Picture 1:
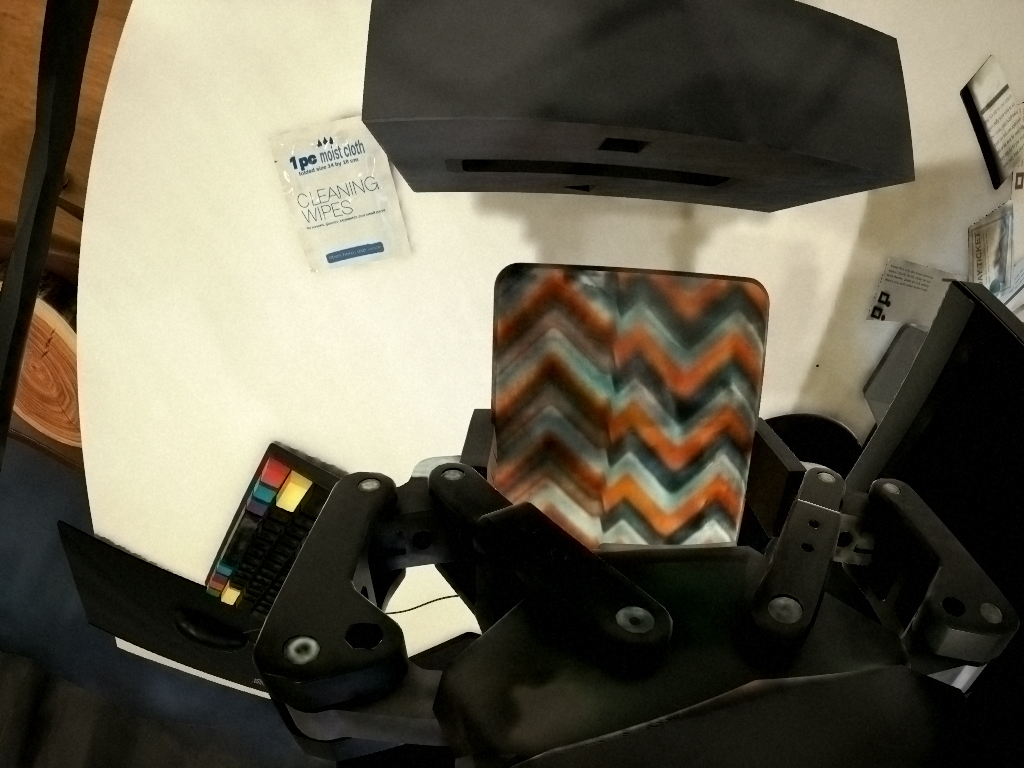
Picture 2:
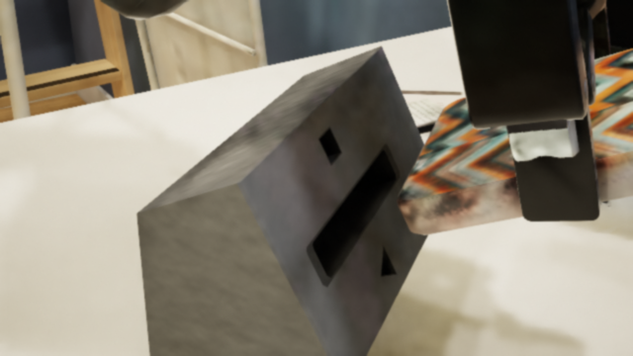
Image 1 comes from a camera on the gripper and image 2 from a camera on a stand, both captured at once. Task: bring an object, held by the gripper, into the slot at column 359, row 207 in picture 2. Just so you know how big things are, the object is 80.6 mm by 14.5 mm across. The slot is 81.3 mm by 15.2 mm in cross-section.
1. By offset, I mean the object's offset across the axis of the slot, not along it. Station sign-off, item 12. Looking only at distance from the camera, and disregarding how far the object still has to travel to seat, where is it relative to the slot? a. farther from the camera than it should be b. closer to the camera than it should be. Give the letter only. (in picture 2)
a

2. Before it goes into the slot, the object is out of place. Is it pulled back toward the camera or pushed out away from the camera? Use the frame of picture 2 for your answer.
Pushed out

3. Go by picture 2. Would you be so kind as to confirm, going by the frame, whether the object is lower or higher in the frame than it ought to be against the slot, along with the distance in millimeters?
Higher, 9.5 mm

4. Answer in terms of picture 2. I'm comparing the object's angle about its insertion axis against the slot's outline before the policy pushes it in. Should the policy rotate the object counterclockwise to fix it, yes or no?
No.

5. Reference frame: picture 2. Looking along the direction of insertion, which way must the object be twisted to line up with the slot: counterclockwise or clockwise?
clockwise

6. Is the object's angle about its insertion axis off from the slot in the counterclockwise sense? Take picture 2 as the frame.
Yes.
